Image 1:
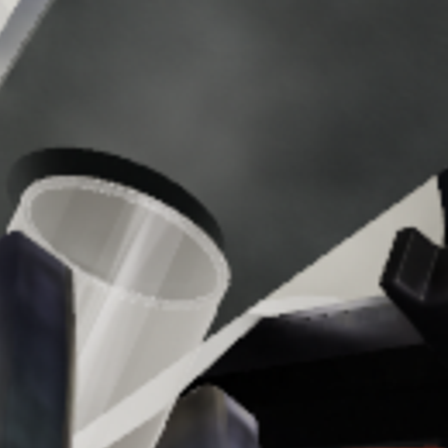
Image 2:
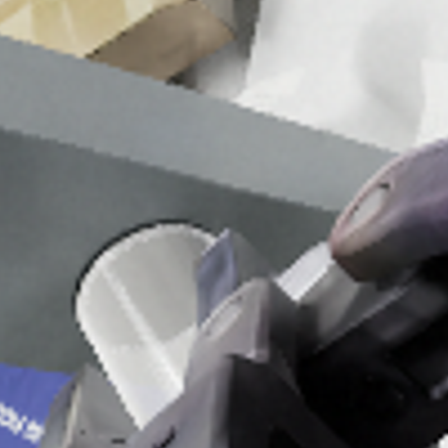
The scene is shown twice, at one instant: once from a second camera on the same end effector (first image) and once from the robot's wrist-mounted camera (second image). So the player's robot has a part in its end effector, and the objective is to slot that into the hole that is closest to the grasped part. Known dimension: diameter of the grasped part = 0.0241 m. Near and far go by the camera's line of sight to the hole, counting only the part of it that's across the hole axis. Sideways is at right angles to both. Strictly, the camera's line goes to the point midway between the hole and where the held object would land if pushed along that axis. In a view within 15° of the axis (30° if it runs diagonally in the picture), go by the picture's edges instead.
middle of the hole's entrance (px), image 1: (114, 219)
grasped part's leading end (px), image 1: (124, 242)
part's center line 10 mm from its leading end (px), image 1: (89, 320)
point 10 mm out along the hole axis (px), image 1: (83, 295)
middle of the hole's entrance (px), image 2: (152, 289)
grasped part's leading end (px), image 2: (154, 290)
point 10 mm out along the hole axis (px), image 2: (175, 329)
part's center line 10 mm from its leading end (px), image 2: (178, 333)
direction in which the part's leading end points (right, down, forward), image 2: [-0.40, -0.55, 0.74]
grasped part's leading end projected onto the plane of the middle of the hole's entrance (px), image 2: (147, 279)
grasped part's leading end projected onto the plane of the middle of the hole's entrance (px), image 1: (133, 220)
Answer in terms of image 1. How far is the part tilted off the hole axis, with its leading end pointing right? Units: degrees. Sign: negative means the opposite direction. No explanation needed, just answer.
3
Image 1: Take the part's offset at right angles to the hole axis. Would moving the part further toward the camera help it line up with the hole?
No
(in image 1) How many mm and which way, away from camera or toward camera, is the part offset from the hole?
1.3 mm toward the camera.
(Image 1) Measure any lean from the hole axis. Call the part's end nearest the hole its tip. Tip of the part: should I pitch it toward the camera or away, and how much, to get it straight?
Away, 3°
